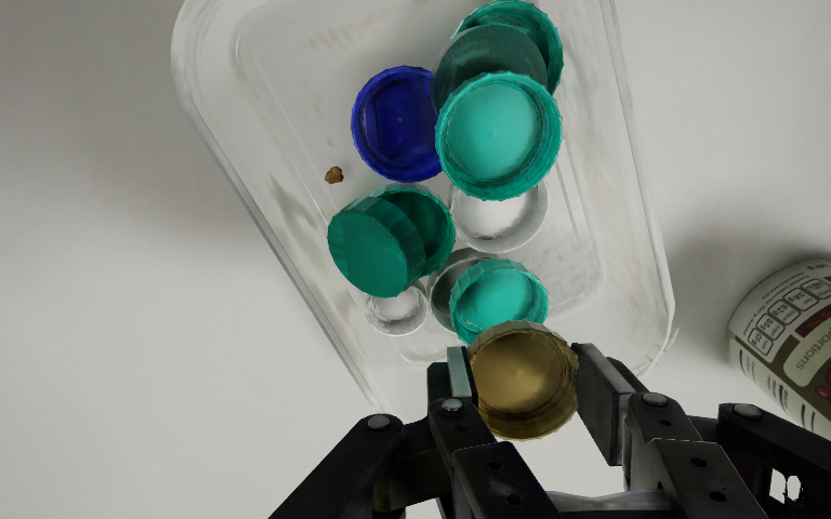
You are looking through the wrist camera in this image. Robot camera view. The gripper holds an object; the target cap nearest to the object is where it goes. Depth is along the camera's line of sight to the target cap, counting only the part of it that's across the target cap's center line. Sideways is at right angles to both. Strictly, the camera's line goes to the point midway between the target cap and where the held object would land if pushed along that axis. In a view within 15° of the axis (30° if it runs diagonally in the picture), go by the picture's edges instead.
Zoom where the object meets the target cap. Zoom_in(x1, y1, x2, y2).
zoom_in(370, 140, 640, 410)
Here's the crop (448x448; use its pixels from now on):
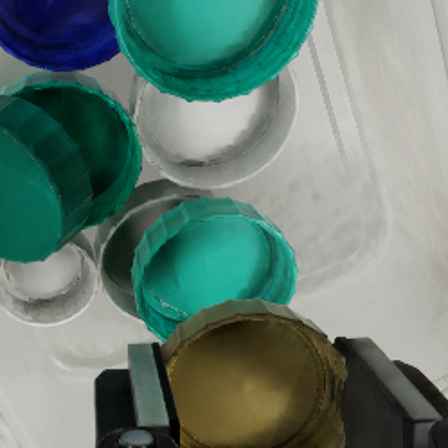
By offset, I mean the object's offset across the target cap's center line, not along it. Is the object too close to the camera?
No.
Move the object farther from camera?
No
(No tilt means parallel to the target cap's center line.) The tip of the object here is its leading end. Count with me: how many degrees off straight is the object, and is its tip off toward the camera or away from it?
15.1 degrees, away from the camera.
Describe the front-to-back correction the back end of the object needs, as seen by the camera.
Leaning away from the camera
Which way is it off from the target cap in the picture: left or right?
Left
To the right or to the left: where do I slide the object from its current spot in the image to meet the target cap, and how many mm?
To the right, 4 mm
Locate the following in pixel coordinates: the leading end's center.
(242, 384)
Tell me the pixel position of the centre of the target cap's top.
(218, 287)
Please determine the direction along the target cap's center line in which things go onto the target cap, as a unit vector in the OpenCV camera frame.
[-0.08, -0.44, 0.89]
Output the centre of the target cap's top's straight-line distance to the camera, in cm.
19.4 cm
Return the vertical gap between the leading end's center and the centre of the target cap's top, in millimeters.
32
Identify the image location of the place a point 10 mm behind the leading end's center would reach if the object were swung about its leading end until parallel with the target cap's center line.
(256, 417)
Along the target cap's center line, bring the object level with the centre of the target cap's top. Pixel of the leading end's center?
(207, 299)
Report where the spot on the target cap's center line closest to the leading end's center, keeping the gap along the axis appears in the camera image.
(255, 371)
